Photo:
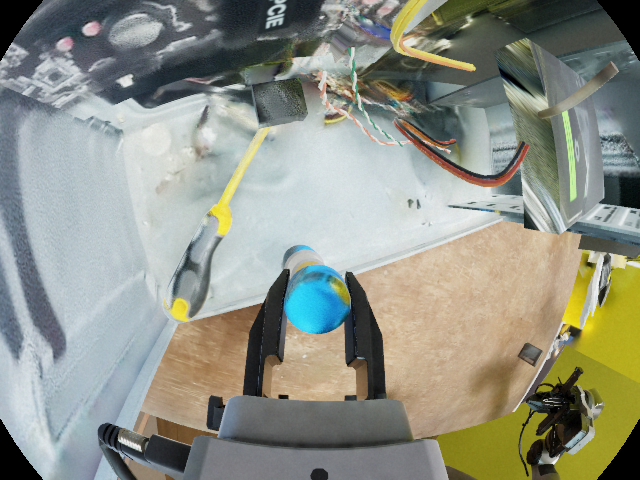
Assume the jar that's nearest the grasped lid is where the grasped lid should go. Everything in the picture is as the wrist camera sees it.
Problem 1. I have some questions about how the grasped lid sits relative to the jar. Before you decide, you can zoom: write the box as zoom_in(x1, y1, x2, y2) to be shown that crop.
zoom_in(240, 230, 370, 360)
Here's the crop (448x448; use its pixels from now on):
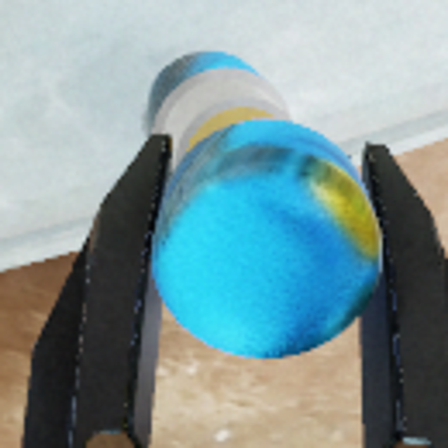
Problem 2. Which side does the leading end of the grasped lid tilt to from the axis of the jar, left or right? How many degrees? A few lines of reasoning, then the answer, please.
Leading end at (265, 216)
10 mm back along its center line: (266, 241)
If it were straight, that would be at (282, 240)
The difference has a component of 15.2 px left
At about 6.48 px/mm, that's 15.2 / 6.48 = 2.3 mm
Its rear end leans asin(2.3 / 10) = 13° that way, so its leading end points right
Final answer: Right, 13°
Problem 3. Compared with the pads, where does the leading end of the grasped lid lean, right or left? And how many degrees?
0°
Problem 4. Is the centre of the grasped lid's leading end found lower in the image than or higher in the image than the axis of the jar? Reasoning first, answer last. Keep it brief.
Leading end at (265, 216), jar at (241, 162)
Gap along the axis ≈ 36.2 mm
Pushed straight on, it lands at (219, 150)
Its miss has a component of 13.0 px toward the top of the picture
Scale that way ≈ 4.73 px/mm
Offset = 13.0 / 4.73 = 2.7 mm
Final answer: Higher
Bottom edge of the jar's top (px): (241, 224)
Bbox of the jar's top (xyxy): [175, 97, 304, 223]
